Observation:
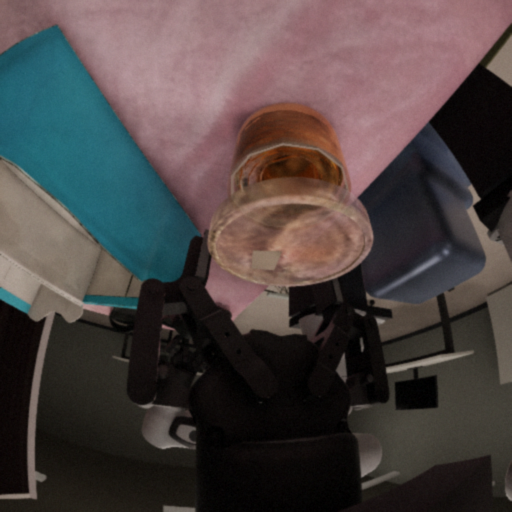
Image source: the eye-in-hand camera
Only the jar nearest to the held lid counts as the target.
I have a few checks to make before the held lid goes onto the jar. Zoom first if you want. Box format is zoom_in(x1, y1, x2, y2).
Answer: zoom_in(190, 60, 440, 310)
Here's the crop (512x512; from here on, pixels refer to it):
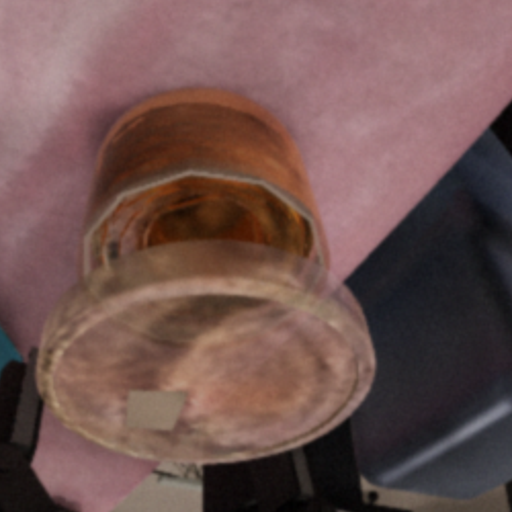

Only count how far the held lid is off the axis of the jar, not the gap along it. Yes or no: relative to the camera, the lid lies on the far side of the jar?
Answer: No

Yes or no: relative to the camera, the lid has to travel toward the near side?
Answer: No

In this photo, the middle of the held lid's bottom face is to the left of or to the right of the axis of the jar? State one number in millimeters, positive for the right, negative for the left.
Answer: -0.2
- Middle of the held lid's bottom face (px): (205, 362)
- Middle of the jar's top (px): (203, 272)
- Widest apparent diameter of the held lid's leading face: 326 px
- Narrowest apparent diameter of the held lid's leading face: 195 px
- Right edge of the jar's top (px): (322, 271)
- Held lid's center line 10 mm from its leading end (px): (206, 394)
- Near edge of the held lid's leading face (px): (201, 239)
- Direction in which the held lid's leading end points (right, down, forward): [0.04, -0.86, 0.50]
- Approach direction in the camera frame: [0.06, -0.86, 0.50]
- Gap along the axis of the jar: 41.0 mm
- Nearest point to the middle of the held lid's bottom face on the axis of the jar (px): (206, 376)
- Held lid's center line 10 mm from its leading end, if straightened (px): (205, 394)
